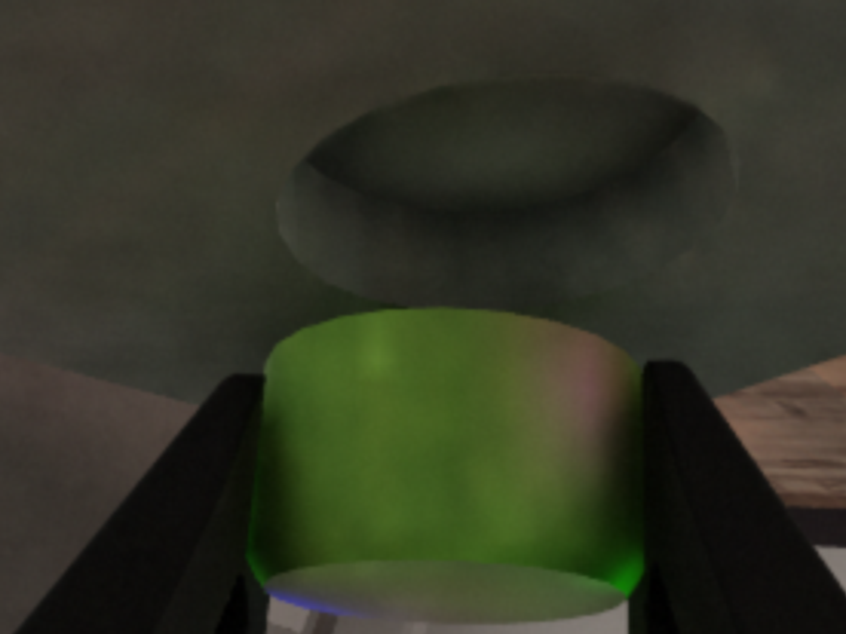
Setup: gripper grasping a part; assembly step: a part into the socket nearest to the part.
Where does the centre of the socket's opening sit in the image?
(510, 213)
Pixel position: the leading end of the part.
(455, 382)
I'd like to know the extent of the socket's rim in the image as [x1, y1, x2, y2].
[276, 74, 740, 311]
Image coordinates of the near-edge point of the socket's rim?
(504, 75)
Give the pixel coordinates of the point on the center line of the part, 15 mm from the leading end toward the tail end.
(447, 569)
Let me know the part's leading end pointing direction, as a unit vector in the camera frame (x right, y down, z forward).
[0.02, -0.91, 0.42]
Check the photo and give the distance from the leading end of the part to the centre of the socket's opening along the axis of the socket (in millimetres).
8.4 mm
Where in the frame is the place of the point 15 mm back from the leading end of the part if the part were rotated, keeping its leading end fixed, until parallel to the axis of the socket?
(472, 567)
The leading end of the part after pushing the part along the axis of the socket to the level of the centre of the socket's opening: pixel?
(447, 290)
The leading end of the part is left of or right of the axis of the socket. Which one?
left
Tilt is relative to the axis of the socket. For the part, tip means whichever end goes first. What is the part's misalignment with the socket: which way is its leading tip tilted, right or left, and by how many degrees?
Right, 7 degrees
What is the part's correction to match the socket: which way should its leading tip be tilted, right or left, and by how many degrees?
Left, 7 degrees
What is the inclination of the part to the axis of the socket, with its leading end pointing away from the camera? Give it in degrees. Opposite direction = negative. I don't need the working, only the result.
-1
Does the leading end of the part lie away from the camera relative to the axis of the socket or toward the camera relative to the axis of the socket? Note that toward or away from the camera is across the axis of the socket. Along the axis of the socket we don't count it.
away
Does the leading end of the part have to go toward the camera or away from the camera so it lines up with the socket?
toward
